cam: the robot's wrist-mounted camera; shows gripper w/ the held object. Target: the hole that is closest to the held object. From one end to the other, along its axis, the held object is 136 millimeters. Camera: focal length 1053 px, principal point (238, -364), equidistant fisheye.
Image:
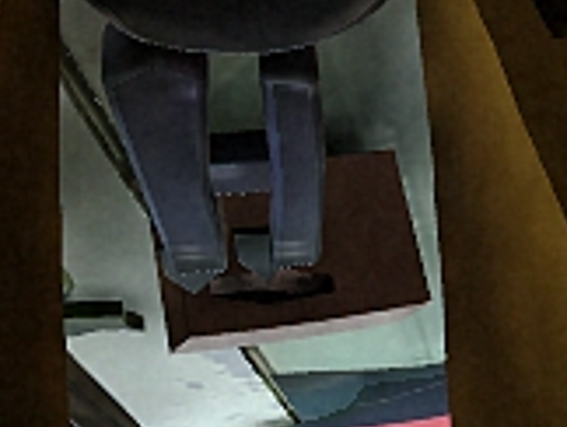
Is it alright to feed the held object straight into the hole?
No. Tilt the held object's back end 15 degrees right, pivoting on its leading end. Move the held object 14.7 mm right and 5.9 mm toward the top of the picture. Then slide it straight in.
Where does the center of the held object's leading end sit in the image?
(231, 285)
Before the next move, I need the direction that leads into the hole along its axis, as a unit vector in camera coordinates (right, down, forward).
[-0.23, 0.73, 0.64]
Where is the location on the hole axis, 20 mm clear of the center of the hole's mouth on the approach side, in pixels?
(299, 265)
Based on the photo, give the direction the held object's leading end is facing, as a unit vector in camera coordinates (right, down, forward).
[0.04, 0.76, 0.64]
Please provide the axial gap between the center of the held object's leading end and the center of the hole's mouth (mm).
23.7 mm
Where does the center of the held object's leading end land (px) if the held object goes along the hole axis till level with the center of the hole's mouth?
(206, 309)
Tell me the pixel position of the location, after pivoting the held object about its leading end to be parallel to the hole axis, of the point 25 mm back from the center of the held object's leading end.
(264, 254)
